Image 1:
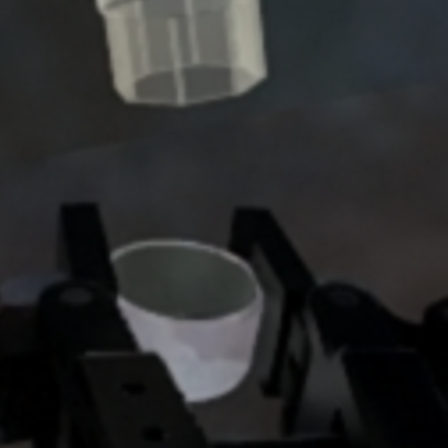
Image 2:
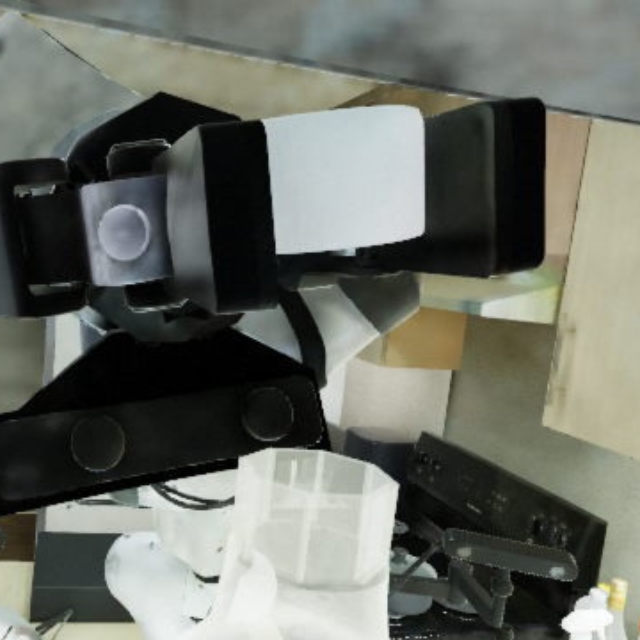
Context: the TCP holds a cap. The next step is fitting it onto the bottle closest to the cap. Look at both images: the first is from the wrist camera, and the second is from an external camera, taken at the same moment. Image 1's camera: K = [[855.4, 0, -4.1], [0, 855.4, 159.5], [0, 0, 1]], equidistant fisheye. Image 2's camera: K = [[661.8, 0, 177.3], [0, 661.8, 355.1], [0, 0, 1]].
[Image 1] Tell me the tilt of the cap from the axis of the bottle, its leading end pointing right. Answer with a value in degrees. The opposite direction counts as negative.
12
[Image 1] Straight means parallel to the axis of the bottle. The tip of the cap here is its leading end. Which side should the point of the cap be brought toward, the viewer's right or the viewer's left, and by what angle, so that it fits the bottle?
The viewer's left, 12°
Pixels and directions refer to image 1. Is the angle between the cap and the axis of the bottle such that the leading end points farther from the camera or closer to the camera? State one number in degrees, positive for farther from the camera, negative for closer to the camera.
-1
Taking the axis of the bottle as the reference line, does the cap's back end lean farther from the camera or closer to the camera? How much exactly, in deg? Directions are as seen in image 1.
Farther, 1 degree
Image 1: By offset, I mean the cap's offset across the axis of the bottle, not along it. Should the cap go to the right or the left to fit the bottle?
It should go to the right.
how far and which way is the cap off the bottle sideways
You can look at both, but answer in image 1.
5 mm left
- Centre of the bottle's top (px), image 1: x=189, y=82
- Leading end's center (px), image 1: x=182, y=279
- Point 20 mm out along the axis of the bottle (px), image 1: x=201, y=194
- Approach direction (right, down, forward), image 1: [-0.17, -0.93, -0.32]
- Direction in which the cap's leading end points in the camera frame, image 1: [0.03, -0.93, -0.38]
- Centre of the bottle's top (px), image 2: x=316, y=470
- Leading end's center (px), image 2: x=316, y=240
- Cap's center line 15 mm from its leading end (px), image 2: x=310, y=135
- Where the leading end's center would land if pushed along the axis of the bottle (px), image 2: x=290, y=471
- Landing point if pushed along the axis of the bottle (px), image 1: x=161, y=85
